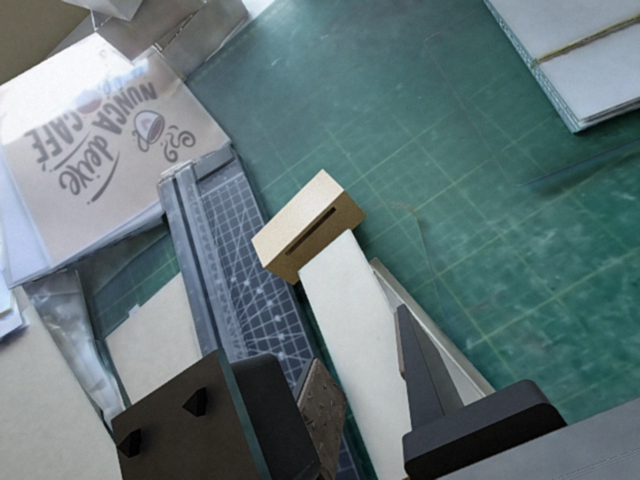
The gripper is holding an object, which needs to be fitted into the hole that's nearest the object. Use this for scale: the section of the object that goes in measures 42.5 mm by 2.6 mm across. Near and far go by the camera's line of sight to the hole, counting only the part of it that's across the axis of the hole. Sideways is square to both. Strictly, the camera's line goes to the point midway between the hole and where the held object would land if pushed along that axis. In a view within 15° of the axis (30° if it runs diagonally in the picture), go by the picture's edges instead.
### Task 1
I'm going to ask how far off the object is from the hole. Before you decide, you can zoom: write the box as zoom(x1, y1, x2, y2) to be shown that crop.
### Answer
zoom(190, 150, 520, 480)
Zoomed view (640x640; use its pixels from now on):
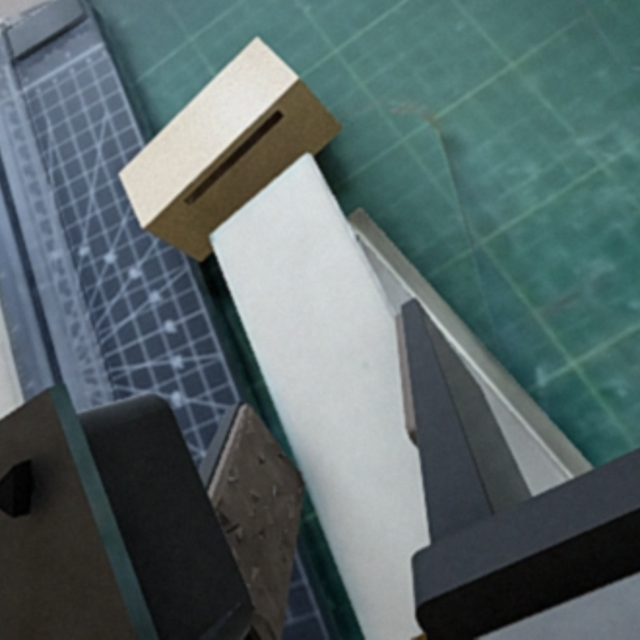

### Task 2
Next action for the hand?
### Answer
Tilt the object's rear end 9 deg to the right and 12 deg toward the viewer, pivoting on its leading end. Roll it 12 deg clockwise, as seen from its rear end. Shift the object 0.6 mm to the right and 3.3 mm away from the viewer. Then guide it straight in.

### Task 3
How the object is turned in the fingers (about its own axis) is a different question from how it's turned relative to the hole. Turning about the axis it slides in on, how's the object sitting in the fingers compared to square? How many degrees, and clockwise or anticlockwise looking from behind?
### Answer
11 degrees anticlockwise

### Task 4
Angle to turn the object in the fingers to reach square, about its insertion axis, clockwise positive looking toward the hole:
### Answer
+11°

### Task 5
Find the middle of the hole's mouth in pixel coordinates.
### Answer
(233,158)

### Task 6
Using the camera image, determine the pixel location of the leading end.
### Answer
(256,195)

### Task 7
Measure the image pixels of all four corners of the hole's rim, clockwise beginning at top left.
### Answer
(182,200), (278,109), (284,115), (190,205)

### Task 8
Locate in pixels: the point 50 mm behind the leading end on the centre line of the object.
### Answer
(327,348)

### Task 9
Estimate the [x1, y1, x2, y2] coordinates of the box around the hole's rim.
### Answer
[182, 109, 284, 205]

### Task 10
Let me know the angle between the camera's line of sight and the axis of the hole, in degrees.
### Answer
41 deg

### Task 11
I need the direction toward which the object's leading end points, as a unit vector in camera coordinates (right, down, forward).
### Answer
[-0.35, -0.75, 0.56]

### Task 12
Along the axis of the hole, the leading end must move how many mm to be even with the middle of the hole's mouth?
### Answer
23.6 mm

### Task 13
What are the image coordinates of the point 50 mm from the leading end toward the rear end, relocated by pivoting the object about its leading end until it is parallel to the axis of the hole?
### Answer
(342,318)

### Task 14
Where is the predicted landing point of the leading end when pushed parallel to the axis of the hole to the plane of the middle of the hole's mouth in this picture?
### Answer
(227,153)
